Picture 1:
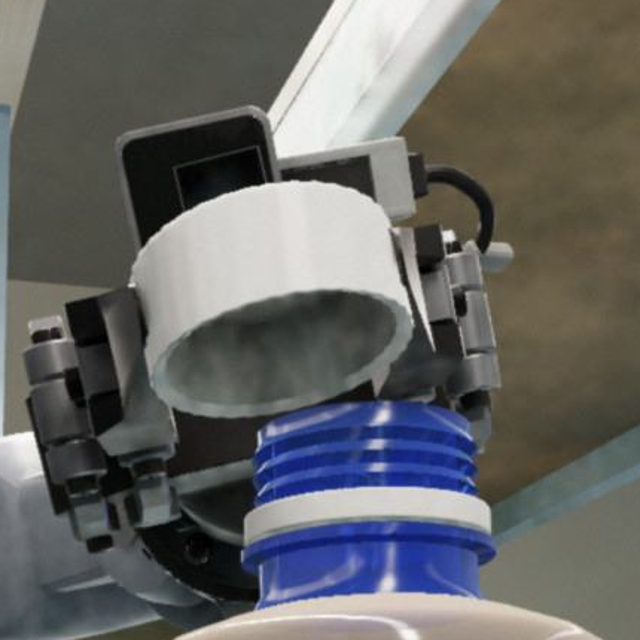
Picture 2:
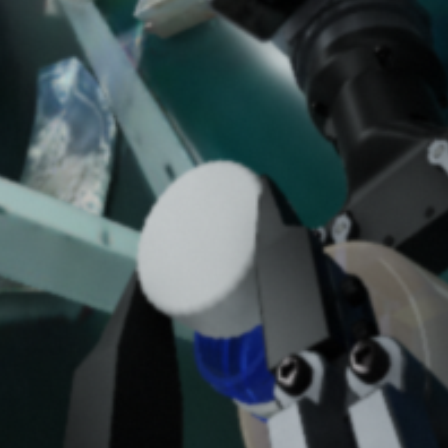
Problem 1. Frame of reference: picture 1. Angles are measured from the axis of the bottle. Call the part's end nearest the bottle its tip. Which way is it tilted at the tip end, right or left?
right
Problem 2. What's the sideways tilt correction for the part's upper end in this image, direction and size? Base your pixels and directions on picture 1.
Right, 11°
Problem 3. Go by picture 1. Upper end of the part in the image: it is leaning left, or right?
left
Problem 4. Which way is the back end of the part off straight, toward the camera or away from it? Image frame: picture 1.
Away from the camera, by 6°.
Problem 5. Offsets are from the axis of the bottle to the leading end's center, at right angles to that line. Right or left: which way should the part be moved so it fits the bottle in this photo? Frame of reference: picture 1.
right
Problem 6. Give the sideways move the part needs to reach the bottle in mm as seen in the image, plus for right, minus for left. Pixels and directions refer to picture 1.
+11.0 mm
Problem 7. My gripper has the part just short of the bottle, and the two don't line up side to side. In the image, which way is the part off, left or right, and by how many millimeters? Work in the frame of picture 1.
Left, 11.0 mm
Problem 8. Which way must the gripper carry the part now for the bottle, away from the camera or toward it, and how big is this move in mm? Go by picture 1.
Away from the camera, 6.6 mm.
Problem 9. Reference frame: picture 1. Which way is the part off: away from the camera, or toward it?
toward
